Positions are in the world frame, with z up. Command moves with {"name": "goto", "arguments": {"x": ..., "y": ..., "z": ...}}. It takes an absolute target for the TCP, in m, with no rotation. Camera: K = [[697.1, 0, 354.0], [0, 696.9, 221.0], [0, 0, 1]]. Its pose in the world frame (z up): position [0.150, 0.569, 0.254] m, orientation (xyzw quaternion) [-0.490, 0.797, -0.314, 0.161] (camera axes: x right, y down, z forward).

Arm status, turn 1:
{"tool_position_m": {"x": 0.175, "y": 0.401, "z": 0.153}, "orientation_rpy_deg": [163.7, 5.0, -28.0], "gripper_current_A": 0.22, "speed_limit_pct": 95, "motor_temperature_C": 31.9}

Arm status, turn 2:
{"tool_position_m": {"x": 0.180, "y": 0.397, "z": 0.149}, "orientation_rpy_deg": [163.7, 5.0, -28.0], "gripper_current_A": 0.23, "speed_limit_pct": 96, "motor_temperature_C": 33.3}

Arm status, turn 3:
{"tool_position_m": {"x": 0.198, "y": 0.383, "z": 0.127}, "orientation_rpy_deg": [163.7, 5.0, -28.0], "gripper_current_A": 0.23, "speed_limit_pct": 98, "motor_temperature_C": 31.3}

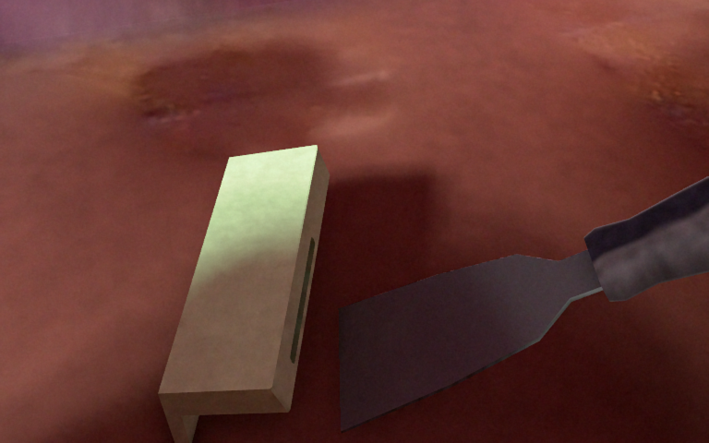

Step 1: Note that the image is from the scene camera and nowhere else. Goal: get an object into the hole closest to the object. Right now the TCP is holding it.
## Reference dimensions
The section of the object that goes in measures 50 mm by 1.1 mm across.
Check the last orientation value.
[163.7, 5.0, -28.0]
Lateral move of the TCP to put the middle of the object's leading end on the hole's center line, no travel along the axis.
{"name": "goto", "arguments": {"x": 0.219, "y": 0.372, "z": 0.136}}
